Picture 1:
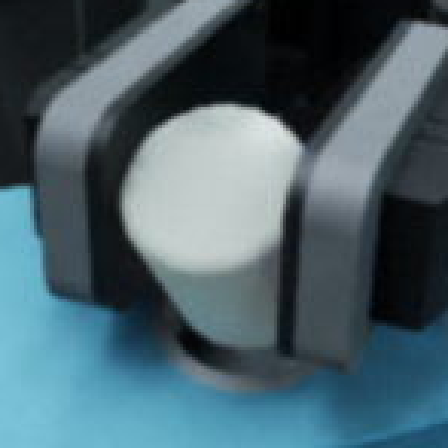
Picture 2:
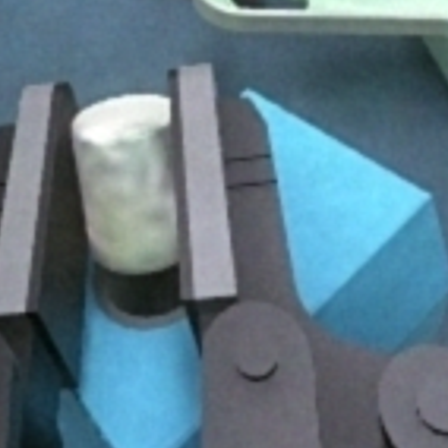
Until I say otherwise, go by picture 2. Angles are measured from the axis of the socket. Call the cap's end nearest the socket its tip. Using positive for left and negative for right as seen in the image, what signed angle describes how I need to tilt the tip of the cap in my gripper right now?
-14°

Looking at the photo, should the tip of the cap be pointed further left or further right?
It should be pointed further right.

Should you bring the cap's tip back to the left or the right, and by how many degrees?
The right, 14°

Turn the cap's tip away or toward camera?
away

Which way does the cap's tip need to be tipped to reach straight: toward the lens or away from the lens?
Away from the lens, by 16°.

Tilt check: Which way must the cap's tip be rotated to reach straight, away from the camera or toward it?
The tip must be rotated 16° away from the camera.
